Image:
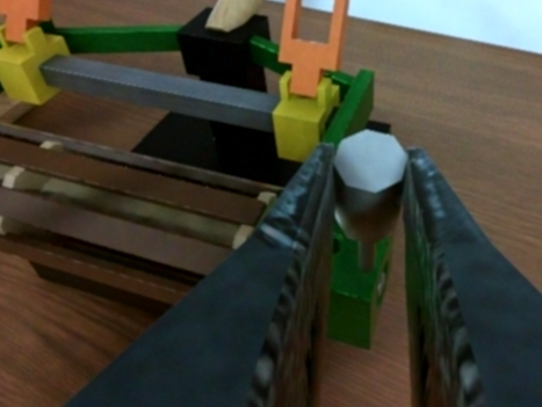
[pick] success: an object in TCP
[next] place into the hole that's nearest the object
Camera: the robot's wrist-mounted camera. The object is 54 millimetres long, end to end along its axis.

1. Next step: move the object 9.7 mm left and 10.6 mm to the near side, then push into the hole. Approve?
Not yet. That move goes the wrong way. Tilt the object's upper end 10° to the far side, pivoting on its leading end. Shift the object 9.7 mm left and 10.6 mm to the far side. Then guide it straight in.
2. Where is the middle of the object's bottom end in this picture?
(366, 271)
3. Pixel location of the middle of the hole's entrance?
(331, 243)
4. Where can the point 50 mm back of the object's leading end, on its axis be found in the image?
(370, 170)
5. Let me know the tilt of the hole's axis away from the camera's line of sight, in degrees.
36°
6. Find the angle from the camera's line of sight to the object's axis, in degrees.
22°
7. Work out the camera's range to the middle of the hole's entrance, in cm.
14.9 cm
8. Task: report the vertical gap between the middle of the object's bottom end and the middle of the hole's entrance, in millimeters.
1.5 mm
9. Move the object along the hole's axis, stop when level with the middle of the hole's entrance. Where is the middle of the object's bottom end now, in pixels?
(366, 274)
